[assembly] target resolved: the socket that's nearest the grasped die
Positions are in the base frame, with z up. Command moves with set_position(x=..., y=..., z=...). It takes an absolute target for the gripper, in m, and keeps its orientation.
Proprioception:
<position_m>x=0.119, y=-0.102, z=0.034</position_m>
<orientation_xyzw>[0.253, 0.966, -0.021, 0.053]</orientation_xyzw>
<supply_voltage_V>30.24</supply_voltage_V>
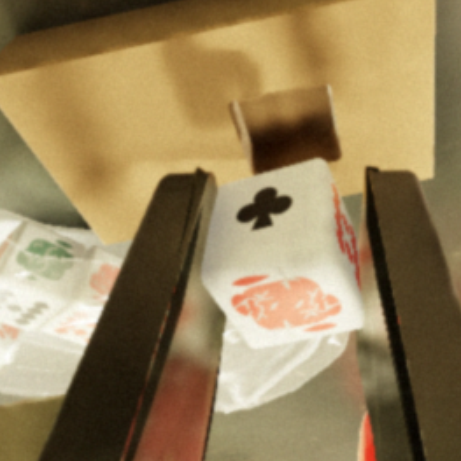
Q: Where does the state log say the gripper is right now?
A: x=0.119, y=-0.102, z=0.034
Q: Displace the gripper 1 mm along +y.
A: set_position(x=0.119, y=-0.101, z=0.034)
